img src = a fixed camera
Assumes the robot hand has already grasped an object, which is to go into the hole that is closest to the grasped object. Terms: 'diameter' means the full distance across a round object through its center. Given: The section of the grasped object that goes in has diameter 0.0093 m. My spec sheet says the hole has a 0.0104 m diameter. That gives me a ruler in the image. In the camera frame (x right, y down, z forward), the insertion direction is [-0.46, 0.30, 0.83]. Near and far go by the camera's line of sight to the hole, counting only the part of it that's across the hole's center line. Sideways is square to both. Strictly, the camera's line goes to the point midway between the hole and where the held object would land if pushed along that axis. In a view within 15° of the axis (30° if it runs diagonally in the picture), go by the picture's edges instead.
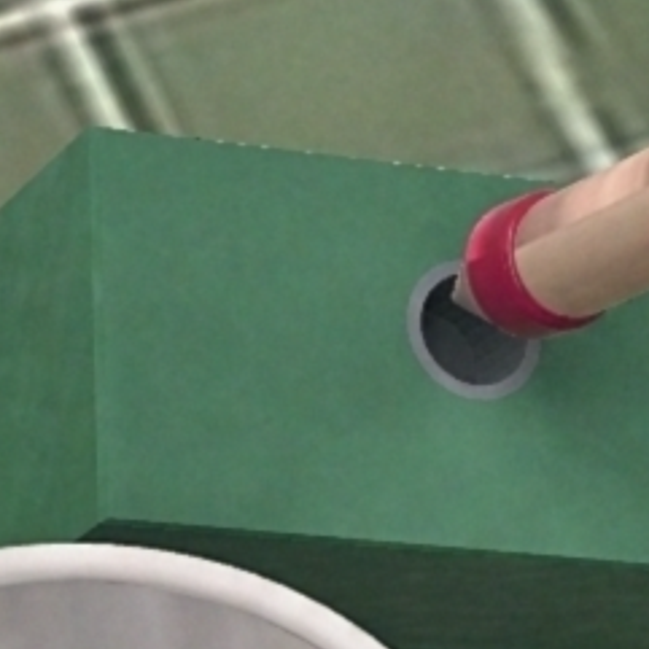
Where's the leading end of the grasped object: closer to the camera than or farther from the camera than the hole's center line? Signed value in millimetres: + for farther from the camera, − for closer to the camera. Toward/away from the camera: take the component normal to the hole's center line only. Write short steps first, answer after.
Leading end at [457, 298], hole at [474, 329]
Gap along the axis ≈ 3.0 mm
Pushed straight in, it lands at [442, 308]
Its miss has a component of 13.3 px closer to the camera
Scale that way ≈ 9.72 px/mm
Offset = 13.3 / 9.72 = 1.4 mm
=> -1.4
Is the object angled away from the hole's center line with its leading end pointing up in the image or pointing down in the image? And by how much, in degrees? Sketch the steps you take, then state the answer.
Leading end at [457, 298]
30 mm back along its center line: [624, 225]
If it were straight, that would be at [612, 184]
The difference has a component of 40.1 px down in the image
At about 12.18 px/mm, that's 40.1 / 12.18 = 3.3 mm
Its rear end leans asin(3.3 / 30) = 6° that way, so its leading end points up in the image
=> 6° up
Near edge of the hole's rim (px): [433, 359]
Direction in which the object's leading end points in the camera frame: [-0.49, 0.19, 0.85]
